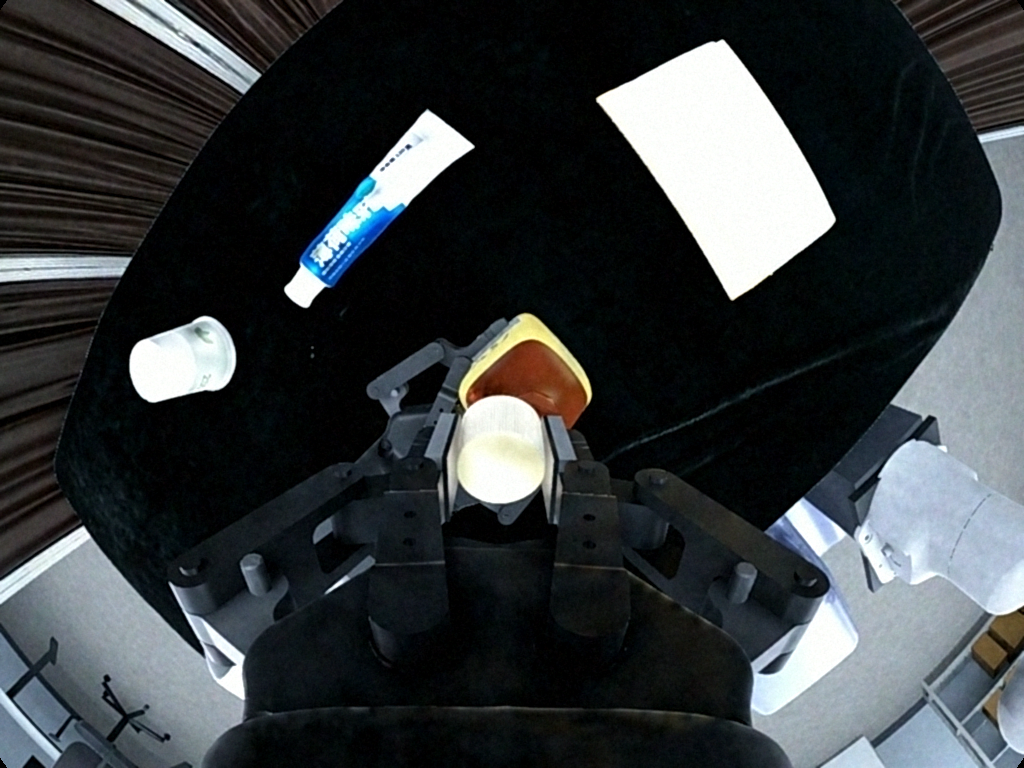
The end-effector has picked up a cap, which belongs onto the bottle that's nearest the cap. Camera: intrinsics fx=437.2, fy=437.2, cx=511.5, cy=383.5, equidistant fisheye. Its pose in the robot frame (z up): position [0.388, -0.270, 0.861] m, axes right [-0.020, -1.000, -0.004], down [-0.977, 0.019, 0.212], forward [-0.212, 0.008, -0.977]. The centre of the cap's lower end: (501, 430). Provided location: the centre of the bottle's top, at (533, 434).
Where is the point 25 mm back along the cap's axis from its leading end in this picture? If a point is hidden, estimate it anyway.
(501, 470)

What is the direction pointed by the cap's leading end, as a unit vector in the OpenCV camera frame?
[-0.01, -0.43, 0.90]

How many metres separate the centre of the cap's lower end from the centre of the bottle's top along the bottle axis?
0.0045 m

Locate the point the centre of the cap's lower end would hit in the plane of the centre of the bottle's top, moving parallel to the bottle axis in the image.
(502, 427)

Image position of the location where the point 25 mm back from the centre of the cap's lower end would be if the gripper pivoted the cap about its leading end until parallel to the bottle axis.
(499, 455)

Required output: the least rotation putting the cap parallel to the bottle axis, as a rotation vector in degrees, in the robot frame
[-1, 13, 0]

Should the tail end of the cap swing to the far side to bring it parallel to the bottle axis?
no

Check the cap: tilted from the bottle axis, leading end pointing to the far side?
no

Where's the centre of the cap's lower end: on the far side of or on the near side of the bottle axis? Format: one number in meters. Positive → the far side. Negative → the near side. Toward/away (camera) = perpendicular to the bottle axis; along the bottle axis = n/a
-0.0035

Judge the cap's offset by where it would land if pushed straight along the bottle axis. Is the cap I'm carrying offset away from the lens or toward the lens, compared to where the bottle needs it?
It's offset toward the lens.

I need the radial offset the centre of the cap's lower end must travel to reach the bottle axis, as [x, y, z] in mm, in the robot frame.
[-3.3, -12.2, 0.0]

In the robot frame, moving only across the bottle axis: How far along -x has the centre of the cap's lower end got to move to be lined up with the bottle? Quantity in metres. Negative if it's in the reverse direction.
0.0033

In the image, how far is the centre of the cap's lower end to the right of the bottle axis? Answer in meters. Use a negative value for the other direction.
-0.0121

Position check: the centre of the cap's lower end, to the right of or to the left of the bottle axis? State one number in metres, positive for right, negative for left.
-0.0121
